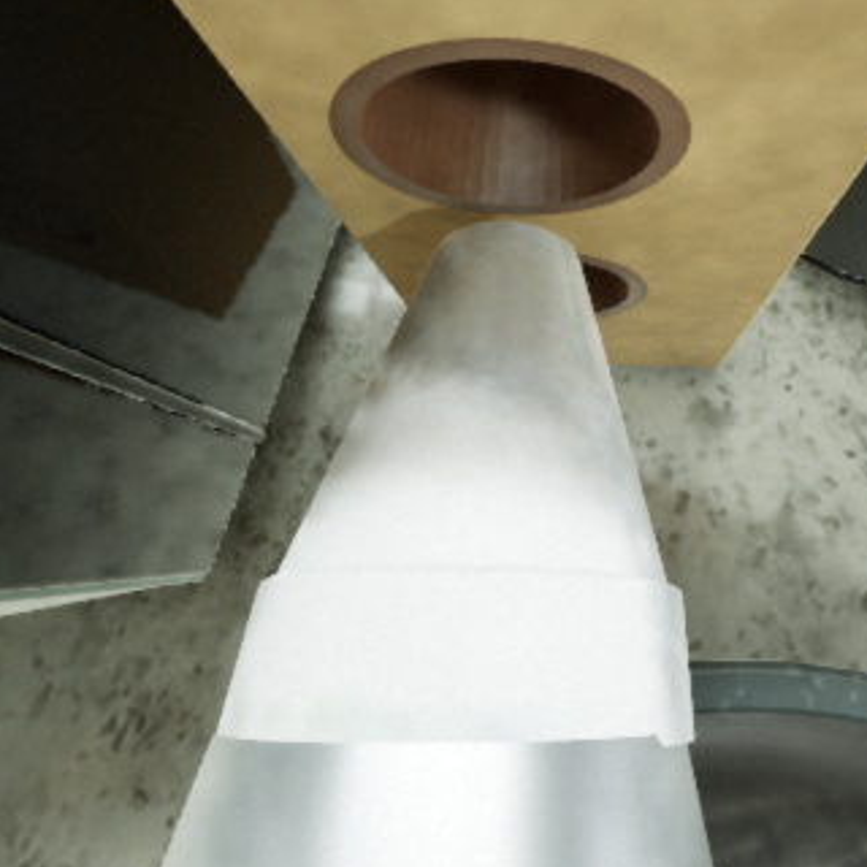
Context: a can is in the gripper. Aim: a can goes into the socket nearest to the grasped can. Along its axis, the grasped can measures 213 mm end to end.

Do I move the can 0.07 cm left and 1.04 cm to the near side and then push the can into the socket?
Not yet. Tilt the can's rear end 8° to the far side, pivoting on its leading end. Then make that move, and guide it straight in.
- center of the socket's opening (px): (511, 143)
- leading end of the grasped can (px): (508, 246)
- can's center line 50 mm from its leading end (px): (463, 777)
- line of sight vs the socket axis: 59°
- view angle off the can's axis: 60°
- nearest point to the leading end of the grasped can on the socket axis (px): (505, 212)
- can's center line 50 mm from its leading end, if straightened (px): (471, 762)
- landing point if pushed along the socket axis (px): (513, 183)
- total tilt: 8°
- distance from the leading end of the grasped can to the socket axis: 1.04 cm
